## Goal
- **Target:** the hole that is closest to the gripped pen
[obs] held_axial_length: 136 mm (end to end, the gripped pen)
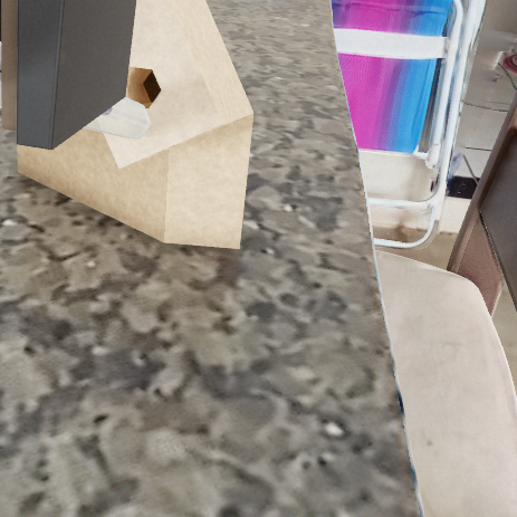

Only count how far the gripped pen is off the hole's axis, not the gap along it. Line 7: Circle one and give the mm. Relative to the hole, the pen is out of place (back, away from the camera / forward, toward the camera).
Back, away from the camera, 1.9 mm
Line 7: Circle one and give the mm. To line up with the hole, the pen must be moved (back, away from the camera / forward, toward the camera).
Forward, toward the camera, 1.9 mm
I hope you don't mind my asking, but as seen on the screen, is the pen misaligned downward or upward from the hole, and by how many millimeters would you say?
Downward, 6.5 mm
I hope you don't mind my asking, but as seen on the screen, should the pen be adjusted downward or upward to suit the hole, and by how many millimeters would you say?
Upward, 6.5 mm
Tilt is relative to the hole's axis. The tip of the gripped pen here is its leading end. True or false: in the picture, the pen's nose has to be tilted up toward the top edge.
True
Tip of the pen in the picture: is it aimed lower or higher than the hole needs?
lower
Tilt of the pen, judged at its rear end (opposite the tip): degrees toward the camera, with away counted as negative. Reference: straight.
4°
